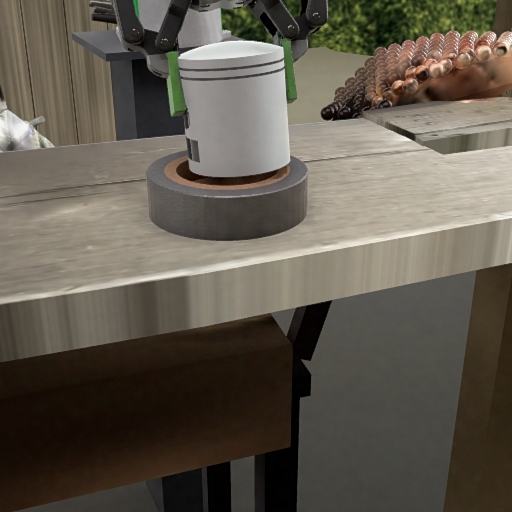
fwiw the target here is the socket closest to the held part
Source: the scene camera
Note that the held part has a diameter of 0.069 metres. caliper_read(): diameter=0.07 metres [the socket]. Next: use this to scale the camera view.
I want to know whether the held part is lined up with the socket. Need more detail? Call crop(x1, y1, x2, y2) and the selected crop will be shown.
crop(110, 0, 350, 240)
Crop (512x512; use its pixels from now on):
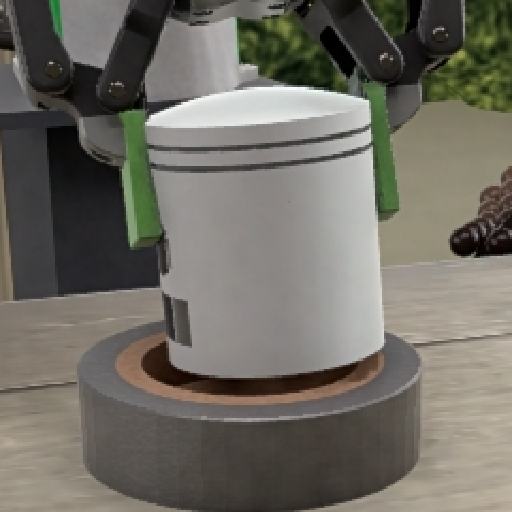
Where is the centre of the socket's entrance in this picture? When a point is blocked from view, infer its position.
(250, 359)
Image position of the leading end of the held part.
(276, 348)
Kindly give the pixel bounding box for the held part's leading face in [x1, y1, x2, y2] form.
[169, 322, 383, 377]
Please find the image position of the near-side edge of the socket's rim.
(250, 396)
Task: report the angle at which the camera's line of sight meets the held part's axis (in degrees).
76°
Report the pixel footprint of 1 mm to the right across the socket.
3.1
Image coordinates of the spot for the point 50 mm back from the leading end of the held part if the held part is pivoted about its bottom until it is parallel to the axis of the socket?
(275, 191)
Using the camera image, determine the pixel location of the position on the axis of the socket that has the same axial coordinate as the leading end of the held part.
(250, 349)
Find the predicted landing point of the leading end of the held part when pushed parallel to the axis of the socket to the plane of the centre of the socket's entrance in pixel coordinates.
(277, 358)
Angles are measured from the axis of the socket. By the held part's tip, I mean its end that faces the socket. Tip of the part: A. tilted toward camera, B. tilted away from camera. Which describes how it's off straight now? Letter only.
A
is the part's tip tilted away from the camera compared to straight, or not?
no
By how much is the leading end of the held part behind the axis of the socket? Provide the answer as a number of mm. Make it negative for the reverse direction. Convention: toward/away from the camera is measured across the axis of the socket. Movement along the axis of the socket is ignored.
1.0
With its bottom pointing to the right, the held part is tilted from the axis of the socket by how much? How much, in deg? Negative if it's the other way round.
4
